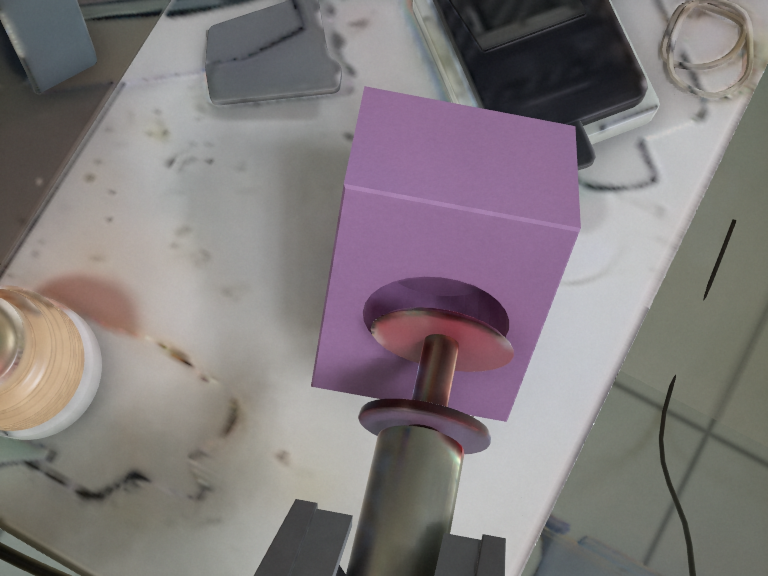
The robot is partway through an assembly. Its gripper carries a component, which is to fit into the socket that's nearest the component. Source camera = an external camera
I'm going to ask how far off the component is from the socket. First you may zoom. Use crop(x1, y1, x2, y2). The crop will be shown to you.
crop(260, 166, 670, 576)
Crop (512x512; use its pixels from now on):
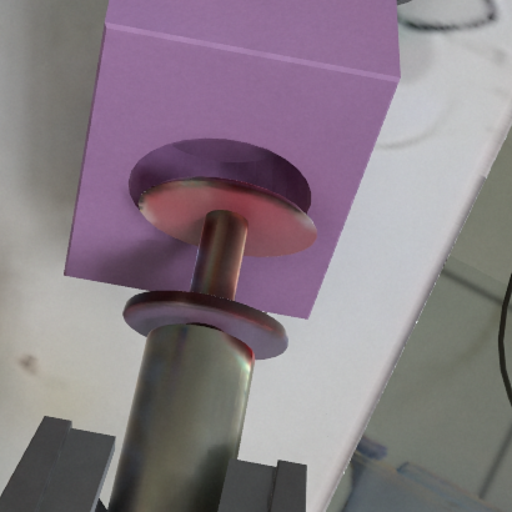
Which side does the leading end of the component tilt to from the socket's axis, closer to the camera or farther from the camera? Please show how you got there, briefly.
If it were straight, the component would be seen about 46° from end-on
It's seen about 61° from end-on
Its tail end leans 61 - 46 = 15° farther from the camera, so its leading end points closer to the camera
Answer: closer
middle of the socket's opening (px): [219, 192]
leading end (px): [229, 209]
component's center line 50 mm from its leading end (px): [177, 465]
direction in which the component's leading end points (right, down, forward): [0.20, -0.84, 0.51]
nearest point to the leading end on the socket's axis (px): [218, 206]
